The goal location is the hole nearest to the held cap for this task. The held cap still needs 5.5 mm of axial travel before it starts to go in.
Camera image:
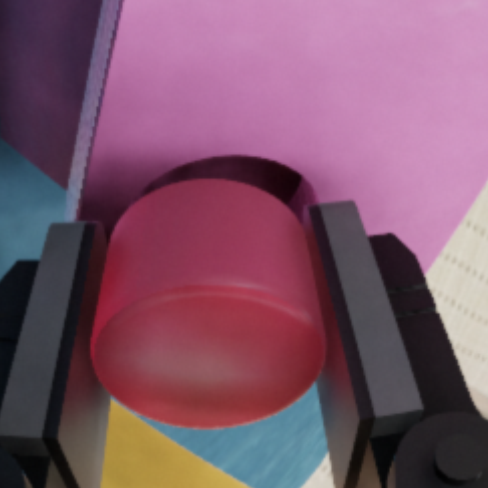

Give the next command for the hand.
Tilt the held cap's rear end 4° to the right and 9° away from the viewer, pivoting on its leading end. Shift the held cap 2.9 mm to the right. Then guide it straight in.
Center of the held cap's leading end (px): [208, 261]
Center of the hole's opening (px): [223, 231]
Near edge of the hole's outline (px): [213, 156]
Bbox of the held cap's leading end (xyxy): [108, 178, 307, 329]
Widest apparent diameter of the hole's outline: 202 px
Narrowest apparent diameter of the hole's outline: 135 px
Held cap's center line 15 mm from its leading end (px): [208, 335]
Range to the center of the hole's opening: 10.1 cm
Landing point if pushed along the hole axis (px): [204, 234]
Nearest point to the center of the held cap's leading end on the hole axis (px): [227, 259]
